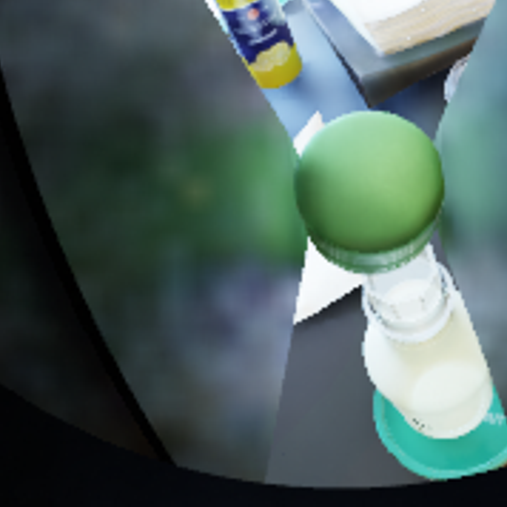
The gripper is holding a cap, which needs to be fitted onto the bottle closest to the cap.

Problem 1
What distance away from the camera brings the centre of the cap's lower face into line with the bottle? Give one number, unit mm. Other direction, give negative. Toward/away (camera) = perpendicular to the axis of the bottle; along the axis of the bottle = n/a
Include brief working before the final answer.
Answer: Leading end at (370, 209), bottle at (397, 267)
Gap along the axis ≈ 36.6 mm
Pushed straight on, it lands at (401, 287)
Its miss has a component of 19.7 px closer to the camera
Scale that way ≈ 3.52 px/mm
Offset = 19.7 / 3.52 = 5.6 mm
Answer: 5.6

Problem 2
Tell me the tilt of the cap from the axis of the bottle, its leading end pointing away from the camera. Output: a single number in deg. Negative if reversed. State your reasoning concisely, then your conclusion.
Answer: Leading end at (370, 209)
10 mm back along its center line: (369, 191)
If it were straight, that would be at (358, 178)
The difference has a component of 14.4 px closer to the camera
At about 4.56 px/mm, that's 14.4 / 4.56 = 3.2 mm
Its back end leans asin(3.2 / 10) = 19° that way, so its leading end points farther from the camera
Answer: 19

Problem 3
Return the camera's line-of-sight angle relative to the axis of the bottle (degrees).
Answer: 28°

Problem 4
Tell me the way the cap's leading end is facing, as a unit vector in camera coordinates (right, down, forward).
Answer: [0.02, 0.36, 0.93]

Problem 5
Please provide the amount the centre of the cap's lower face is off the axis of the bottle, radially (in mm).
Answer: 5.7 mm
